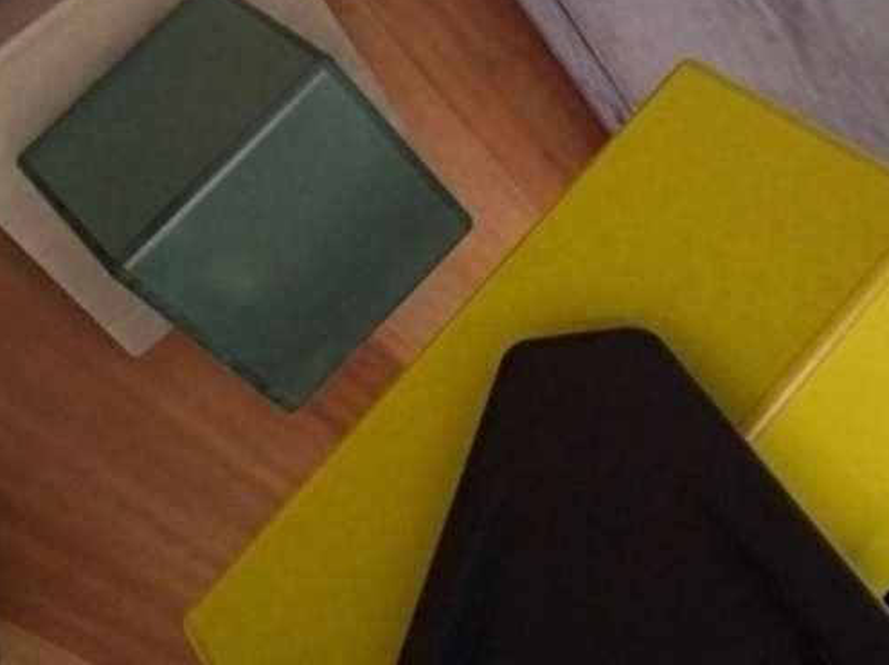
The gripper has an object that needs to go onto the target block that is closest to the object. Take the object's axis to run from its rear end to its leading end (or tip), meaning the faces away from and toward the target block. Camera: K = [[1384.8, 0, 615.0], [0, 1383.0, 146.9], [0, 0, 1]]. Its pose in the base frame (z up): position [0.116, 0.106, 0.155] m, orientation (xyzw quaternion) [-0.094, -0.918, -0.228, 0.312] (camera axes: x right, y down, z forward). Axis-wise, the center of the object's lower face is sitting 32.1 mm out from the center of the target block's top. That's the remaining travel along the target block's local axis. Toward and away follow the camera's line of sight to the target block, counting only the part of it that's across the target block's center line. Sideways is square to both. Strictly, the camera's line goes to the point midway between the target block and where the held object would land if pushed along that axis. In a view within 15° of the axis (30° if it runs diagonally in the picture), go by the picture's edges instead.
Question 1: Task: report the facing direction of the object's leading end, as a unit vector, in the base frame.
[-0.05, -0.01, -1.00]
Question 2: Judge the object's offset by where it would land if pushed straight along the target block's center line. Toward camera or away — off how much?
4.1 mm away from the camera.
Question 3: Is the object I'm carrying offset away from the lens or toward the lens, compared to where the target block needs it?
It's offset away from the lens.
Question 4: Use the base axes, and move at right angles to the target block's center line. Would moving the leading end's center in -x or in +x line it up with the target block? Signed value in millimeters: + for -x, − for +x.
-4.4
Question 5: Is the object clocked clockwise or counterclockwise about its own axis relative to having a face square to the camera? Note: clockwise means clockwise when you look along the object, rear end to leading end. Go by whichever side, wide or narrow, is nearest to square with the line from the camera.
counterclockwise
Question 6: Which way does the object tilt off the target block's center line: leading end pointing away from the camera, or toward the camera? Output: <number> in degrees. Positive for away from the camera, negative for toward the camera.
1.0
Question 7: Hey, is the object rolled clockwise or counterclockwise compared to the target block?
counterclockwise
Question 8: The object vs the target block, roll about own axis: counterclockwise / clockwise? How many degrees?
counterclockwise, 4.3°
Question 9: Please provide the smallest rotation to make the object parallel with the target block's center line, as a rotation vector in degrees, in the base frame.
[1, -3, 0]
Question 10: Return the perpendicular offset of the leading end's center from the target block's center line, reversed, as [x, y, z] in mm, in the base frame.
[4.4, -2.0, 0.0]
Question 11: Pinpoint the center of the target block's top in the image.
(312, 247)
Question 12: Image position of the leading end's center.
(532, 400)
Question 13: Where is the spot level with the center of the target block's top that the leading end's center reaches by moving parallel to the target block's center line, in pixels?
(353, 248)
